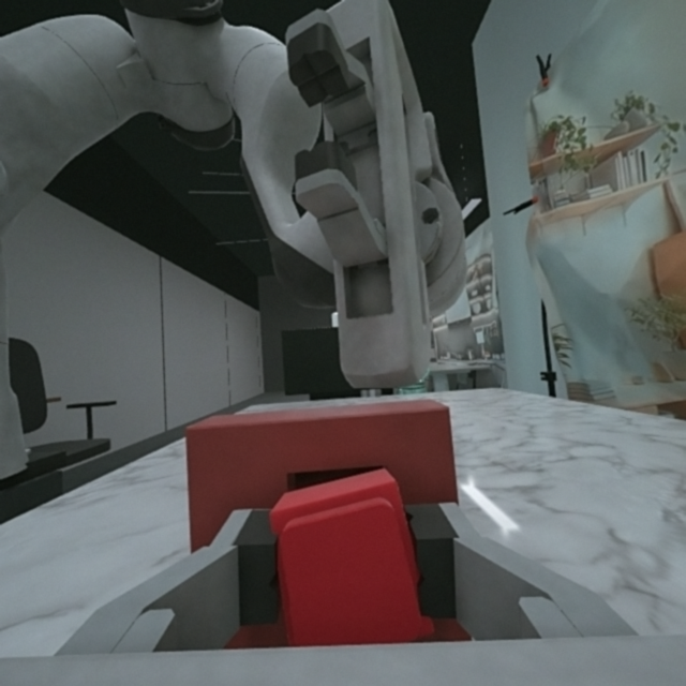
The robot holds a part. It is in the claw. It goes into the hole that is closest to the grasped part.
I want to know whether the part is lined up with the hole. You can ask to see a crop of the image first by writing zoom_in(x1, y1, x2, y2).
zoom_in(170, 360, 460, 650)
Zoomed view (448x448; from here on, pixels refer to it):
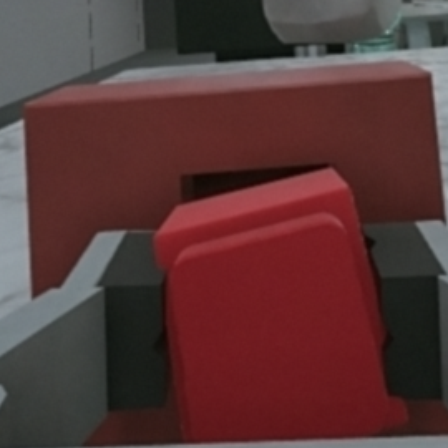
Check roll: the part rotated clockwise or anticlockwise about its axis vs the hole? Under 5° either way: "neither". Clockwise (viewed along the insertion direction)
Anticlockwise
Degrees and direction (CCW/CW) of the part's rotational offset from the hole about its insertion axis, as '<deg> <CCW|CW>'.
8 CCW
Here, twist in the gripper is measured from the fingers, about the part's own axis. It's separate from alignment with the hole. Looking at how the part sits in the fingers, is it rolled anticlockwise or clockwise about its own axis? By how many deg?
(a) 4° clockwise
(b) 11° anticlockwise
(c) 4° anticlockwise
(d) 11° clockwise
b
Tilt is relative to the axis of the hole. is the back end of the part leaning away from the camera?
no
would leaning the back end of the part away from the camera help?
yes
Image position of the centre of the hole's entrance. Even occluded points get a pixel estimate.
(264, 249)
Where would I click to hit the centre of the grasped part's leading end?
(273, 275)
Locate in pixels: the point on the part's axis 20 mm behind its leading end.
(275, 329)
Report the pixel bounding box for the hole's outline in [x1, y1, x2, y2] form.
[179, 162, 349, 339]
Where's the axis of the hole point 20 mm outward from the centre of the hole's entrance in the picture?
(263, 317)
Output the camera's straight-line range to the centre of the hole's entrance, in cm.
10.9 cm
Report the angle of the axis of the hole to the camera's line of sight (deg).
28°
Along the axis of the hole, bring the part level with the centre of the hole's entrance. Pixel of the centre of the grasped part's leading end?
(272, 254)
